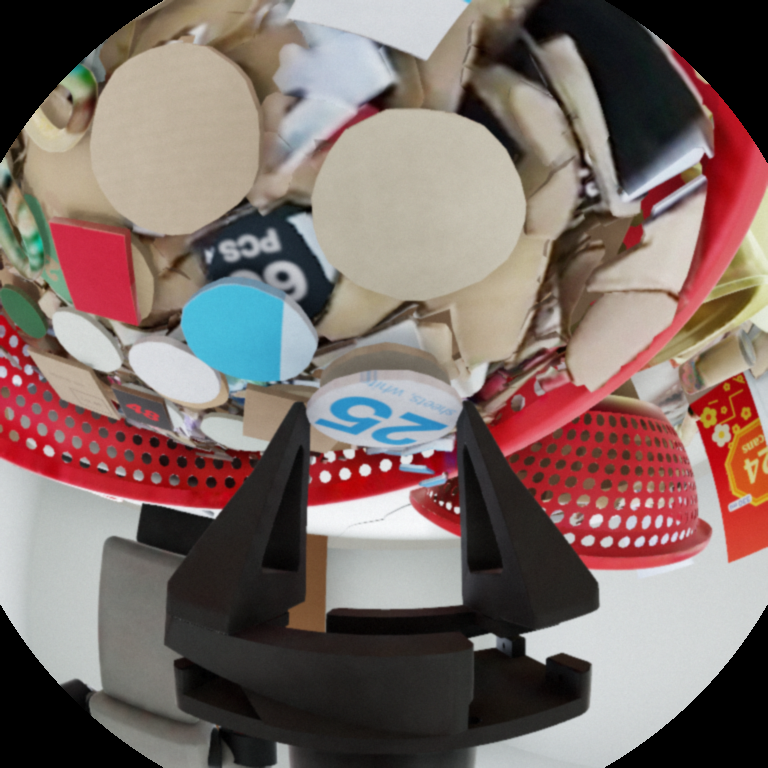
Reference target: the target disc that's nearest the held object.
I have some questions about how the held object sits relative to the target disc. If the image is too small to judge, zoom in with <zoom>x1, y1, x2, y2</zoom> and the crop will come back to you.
<zoom>260, 250, 510, 500</zoom>
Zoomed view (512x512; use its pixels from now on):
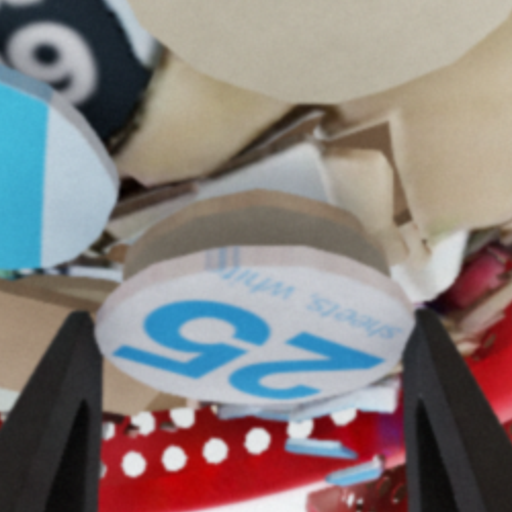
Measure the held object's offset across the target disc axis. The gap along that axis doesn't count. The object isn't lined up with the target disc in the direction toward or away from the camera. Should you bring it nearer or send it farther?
Farther
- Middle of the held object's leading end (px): (255, 332)
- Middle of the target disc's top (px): (256, 294)
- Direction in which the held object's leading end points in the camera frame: [-0.01, -0.84, 0.54]
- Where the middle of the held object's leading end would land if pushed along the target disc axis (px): (254, 276)
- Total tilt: 1 degree
